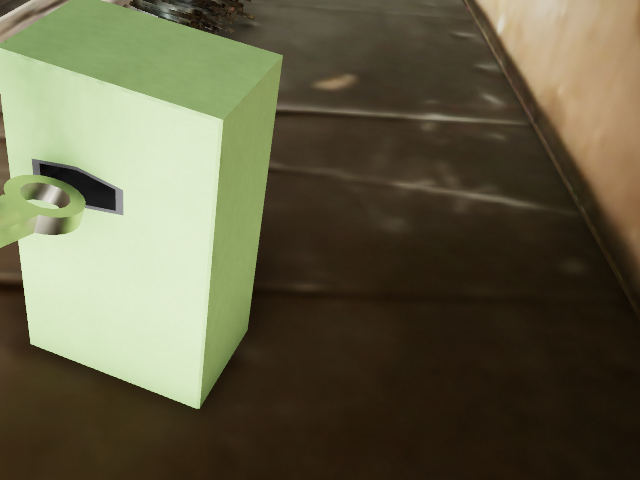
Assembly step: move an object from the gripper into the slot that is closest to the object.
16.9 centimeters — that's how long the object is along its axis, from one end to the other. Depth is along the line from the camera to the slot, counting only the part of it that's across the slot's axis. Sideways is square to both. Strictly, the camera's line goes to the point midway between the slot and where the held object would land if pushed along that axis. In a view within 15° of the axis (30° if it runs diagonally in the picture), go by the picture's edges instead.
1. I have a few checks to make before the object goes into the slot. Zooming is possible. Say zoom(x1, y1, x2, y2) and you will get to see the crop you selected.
zoom(10, 120, 180, 290)
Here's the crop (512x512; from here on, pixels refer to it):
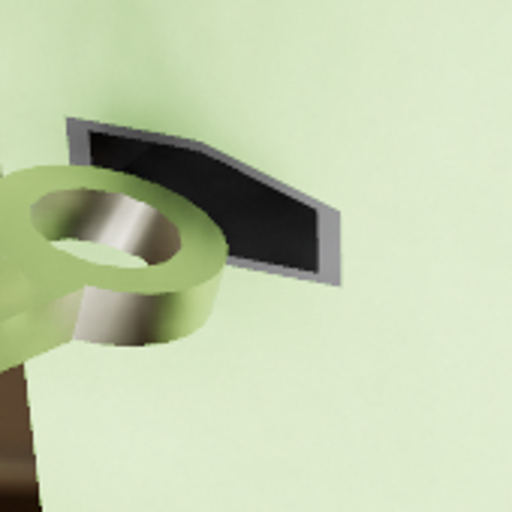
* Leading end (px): [177, 223]
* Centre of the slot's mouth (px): [203, 202]
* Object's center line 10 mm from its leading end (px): [84, 259]
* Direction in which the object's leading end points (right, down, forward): [0.38, -0.31, 0.87]
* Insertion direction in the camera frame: [0.33, -0.57, 0.75]
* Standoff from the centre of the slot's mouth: 3.5 mm
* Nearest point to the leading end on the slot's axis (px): [177, 226]
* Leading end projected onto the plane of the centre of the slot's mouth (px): [204, 198]
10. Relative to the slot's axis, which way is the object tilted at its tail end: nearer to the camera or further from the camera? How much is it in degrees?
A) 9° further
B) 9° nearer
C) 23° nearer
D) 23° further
B
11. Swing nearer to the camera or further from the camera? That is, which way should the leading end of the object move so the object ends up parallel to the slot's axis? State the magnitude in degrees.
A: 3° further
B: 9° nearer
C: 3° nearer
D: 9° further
B
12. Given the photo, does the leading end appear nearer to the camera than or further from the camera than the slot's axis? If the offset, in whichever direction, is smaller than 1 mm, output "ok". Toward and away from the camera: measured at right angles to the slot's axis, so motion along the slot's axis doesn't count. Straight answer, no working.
ok
